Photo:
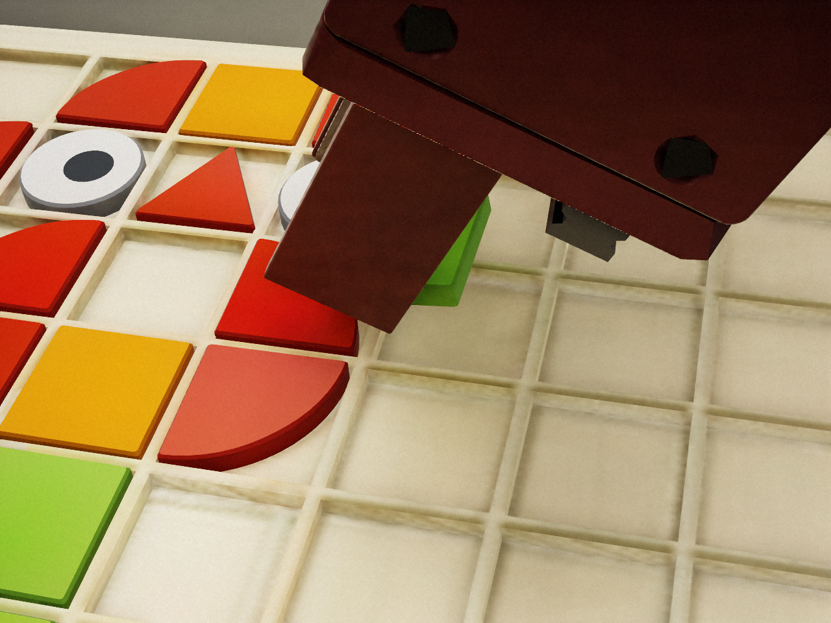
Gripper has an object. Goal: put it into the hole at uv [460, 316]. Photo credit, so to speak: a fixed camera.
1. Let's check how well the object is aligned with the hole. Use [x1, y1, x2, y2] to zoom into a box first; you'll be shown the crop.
[220, 30, 640, 450]
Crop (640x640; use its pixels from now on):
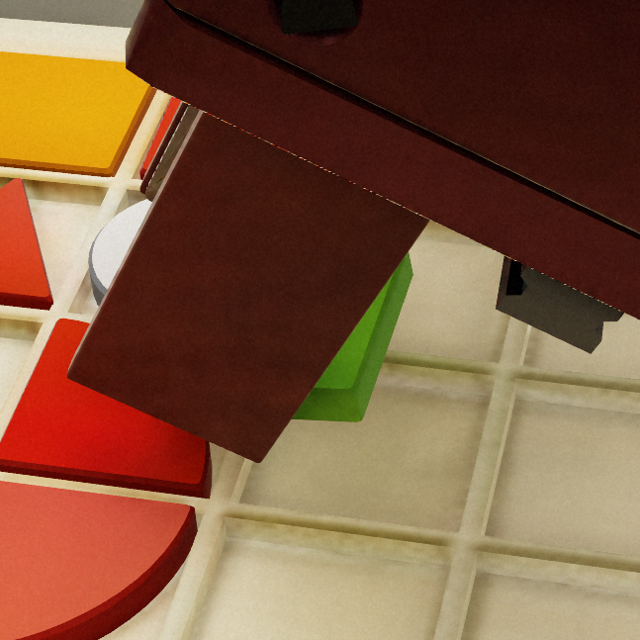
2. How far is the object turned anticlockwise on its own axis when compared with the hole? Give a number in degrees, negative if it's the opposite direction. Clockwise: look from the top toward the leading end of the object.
-2
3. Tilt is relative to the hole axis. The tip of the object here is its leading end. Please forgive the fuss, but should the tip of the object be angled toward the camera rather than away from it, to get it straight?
No
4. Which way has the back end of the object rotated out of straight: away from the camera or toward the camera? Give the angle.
Away from the camera, 2°
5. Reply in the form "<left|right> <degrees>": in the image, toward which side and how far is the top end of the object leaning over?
left 8
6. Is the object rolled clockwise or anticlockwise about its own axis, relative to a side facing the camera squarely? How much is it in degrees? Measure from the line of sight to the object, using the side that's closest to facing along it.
26° clockwise
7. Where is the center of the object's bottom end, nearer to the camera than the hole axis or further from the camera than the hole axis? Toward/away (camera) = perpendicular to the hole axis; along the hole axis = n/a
further
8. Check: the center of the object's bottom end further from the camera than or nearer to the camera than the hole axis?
further
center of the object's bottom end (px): (282, 340)
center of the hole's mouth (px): (366, 437)
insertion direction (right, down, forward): [0.05, 0.71, 0.71]
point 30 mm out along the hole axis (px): (359, 240)
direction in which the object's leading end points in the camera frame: [0.20, 0.72, 0.67]
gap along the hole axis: 10.4 mm
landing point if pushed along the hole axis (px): (287, 404)
